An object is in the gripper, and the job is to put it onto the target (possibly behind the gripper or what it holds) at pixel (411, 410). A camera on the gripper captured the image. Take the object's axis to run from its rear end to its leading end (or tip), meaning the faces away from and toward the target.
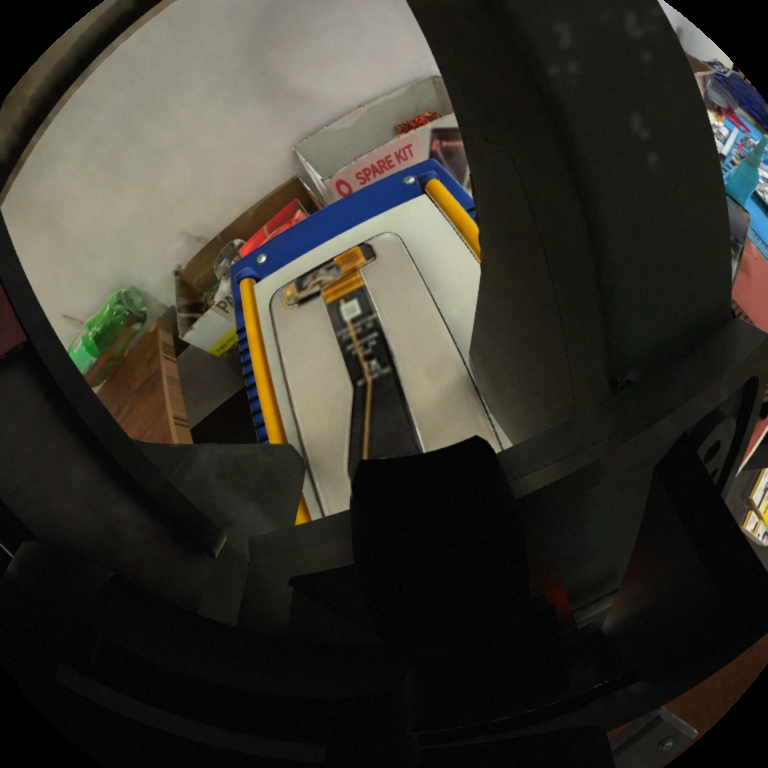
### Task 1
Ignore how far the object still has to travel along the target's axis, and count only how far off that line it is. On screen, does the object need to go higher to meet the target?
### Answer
Yes
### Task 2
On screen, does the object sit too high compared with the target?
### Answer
No
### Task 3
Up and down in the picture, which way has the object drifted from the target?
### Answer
Down
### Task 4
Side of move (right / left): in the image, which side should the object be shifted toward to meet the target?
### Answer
Right
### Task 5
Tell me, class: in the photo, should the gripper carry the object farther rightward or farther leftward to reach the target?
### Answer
It should carry it farther rightward.
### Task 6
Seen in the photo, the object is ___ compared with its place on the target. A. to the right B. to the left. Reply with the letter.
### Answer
B
